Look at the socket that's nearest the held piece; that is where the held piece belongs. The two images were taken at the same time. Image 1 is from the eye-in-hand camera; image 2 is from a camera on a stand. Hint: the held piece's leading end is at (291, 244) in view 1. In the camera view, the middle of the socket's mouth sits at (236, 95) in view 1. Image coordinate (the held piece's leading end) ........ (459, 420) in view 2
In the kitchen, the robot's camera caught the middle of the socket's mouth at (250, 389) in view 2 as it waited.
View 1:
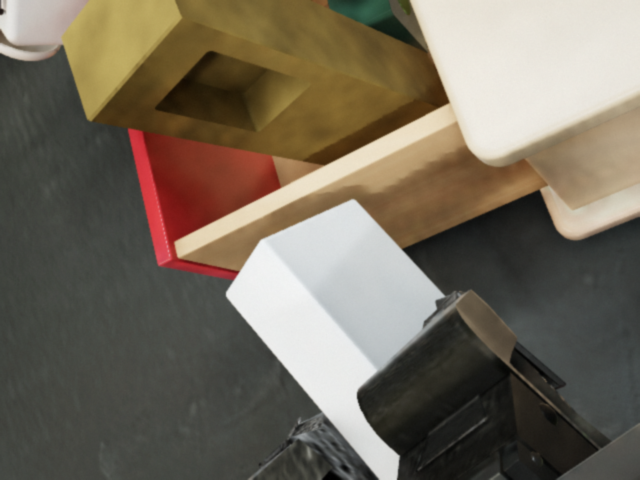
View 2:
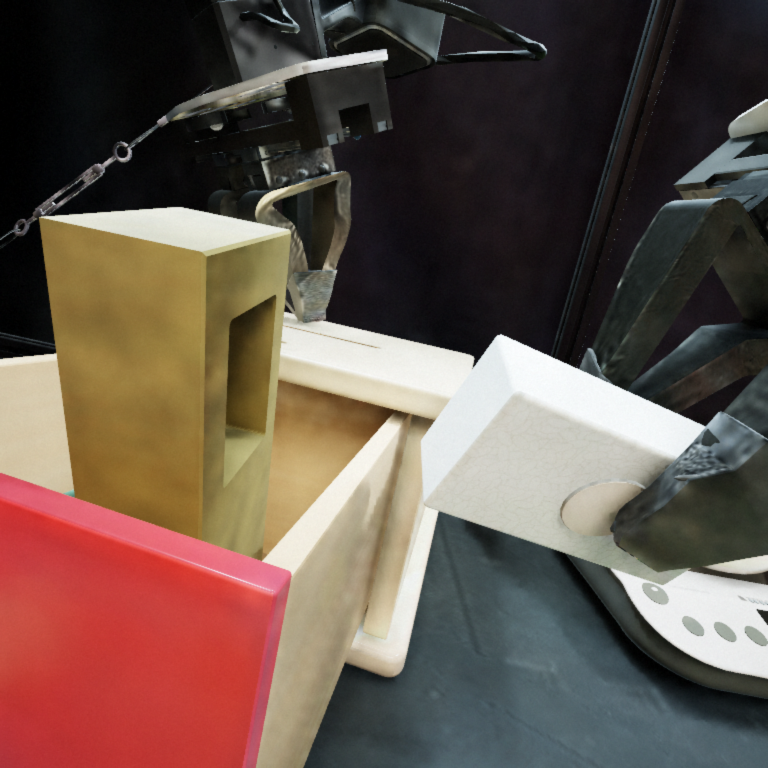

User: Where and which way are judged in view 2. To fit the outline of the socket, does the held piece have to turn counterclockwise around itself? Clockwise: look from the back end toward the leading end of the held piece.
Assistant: No
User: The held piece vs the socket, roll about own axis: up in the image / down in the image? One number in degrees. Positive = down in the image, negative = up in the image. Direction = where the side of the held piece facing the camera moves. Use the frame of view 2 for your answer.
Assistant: 11
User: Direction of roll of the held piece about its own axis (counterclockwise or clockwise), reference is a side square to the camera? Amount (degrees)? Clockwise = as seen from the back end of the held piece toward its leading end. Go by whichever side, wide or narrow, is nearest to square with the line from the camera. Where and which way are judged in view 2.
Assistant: Counterclockwise, 36°
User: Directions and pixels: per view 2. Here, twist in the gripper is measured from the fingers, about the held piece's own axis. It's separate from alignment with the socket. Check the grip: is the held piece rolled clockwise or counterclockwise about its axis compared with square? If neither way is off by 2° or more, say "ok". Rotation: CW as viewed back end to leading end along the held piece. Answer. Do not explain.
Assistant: Counterclockwise
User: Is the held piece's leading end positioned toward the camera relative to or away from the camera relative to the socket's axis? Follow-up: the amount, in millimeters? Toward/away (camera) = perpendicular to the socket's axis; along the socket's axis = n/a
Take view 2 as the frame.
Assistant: Toward, 0.9 mm
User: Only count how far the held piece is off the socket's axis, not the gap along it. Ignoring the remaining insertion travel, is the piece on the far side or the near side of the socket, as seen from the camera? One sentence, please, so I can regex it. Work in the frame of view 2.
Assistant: It is on the near side.
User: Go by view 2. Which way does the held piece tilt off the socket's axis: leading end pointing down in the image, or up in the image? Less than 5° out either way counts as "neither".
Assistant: Up
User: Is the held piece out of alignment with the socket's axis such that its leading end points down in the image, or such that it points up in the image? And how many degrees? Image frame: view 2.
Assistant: Up, 7°
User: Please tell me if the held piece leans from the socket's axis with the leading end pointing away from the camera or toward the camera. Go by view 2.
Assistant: Toward
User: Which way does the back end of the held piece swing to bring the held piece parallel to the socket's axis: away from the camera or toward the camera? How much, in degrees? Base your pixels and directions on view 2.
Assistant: Toward, 18°
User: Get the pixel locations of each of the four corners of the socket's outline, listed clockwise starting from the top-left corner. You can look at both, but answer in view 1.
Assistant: (208, 49), (313, 83), (258, 132), (153, 109)
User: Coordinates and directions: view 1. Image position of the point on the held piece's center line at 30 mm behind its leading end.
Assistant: (372, 335)
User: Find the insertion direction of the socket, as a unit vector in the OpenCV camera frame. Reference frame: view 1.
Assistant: [-0.37, -0.86, 0.35]
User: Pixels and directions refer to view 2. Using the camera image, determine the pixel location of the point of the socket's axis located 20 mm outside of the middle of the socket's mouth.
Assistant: (335, 408)
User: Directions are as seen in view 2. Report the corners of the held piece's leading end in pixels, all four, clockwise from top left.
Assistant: (497, 331), (517, 392), (421, 507), (418, 440)
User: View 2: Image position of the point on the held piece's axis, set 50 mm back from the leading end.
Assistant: (636, 489)
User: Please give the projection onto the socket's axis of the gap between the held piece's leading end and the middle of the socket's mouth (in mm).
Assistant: 47.5 mm
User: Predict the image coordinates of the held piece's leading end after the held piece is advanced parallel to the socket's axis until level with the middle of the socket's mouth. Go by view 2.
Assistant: (253, 373)
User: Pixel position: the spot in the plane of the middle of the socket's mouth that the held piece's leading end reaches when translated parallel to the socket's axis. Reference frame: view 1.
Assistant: (228, 91)
